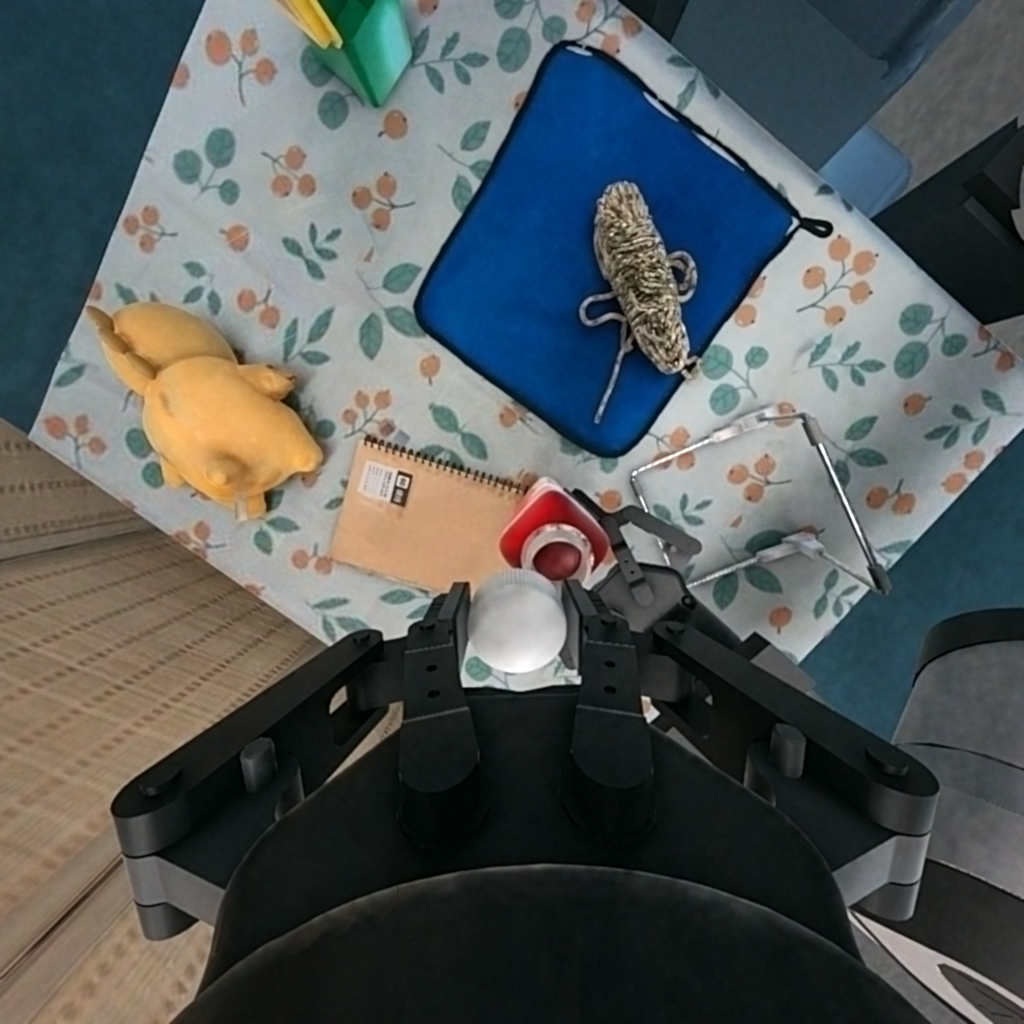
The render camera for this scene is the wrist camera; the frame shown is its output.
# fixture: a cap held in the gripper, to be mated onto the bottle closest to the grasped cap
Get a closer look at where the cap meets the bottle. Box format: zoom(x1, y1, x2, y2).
zoom(400, 460, 650, 710)
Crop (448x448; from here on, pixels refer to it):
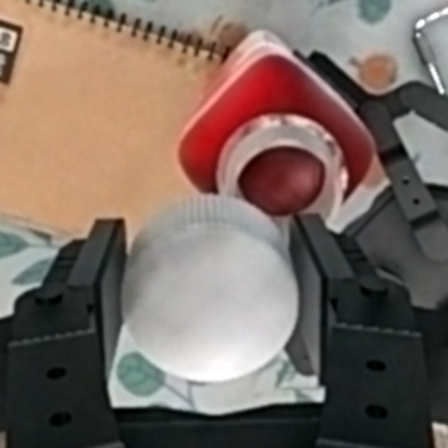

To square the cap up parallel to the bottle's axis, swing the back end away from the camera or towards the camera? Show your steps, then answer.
Leading end at [208, 269]
10 mm back along its center line: [209, 291]
If it were straight, that would be at [206, 288]
The difference has a component of 3.7 px away from the camera
At about 4.01 px/mm, that's 3.7 / 4.01 = 0.9 mm
Its back end leans asin(0.9 / 10) = 5° that way, so its leading end points towards the camera
So: towards

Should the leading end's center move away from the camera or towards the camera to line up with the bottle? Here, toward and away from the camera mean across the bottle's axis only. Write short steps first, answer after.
Leading end at [208, 269], bottle at [285, 194]
Gap along the axis ≈ 29.1 mm
Pushed straight on, it lands at [212, 226]
Its miss has a component of 29.0 px away from the camera
Scale that way ≈ 3.28 px/mm
Offset = 29.0 / 3.28 = 8.8 mm
So: towards
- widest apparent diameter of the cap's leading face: 164 px
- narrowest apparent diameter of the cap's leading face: 147 px
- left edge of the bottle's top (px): [227, 197]
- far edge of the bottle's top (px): [287, 249]
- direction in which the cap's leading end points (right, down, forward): [0.00, -0.25, 0.97]
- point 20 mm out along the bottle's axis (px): [290, 219]
